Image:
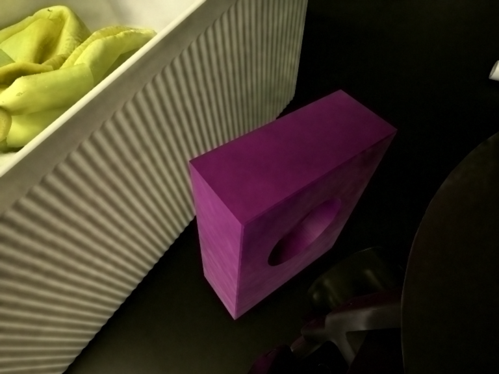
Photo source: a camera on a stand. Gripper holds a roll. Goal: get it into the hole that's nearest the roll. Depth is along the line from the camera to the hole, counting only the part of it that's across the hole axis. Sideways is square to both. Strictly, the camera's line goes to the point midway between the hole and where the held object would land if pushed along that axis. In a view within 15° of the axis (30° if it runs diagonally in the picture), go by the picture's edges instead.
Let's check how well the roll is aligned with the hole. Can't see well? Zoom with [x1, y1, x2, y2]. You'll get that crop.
[220, 120, 440, 340]
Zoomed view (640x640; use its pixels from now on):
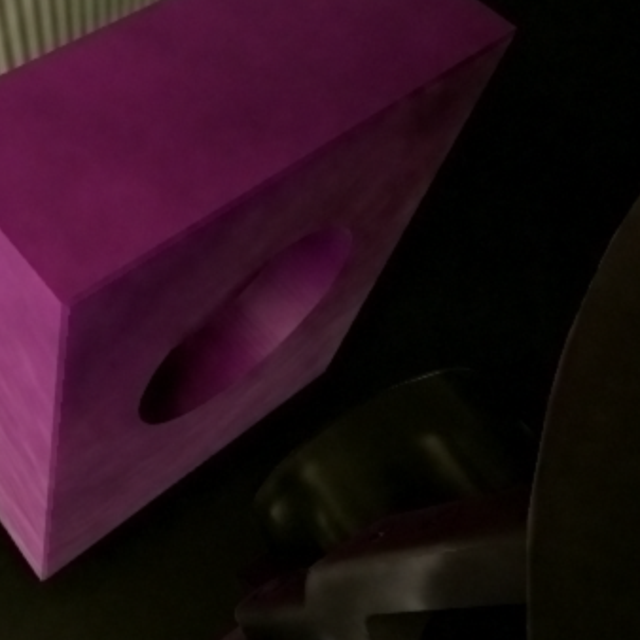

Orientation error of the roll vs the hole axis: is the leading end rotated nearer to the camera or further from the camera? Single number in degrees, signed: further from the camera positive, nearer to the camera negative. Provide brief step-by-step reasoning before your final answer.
If it were straight, the roll would be seen about 84° from end-on
It's seen about 73° from end-on
Its tail end leans 84 - 73 = 11° nearer to the camera, so its leading end points further from the camera
Final answer: 11

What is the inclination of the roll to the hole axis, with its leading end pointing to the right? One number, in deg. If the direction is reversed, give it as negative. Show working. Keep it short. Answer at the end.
Leading end at (366, 452)
10 mm back along its center line: (402, 502)
If it were straight, that would be at (410, 498)
The difference has a component of 8.6 px to the left
At about 5.96 px/mm, that's 8.6 / 5.96 = 1.4 mm
Its tail end leans asin(1.4 / 10) = 8° that way, so its leading end points to the right
Final answer: 8
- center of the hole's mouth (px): (248, 329)
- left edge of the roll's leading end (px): (256, 526)
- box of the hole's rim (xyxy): [139, 226, 351, 423]
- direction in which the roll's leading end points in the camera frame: [-0.40, -0.67, 0.63]
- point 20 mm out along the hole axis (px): (324, 409)
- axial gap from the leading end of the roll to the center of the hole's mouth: 29.9 mm
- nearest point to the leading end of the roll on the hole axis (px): (365, 453)
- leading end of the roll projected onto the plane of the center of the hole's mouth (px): (249, 328)
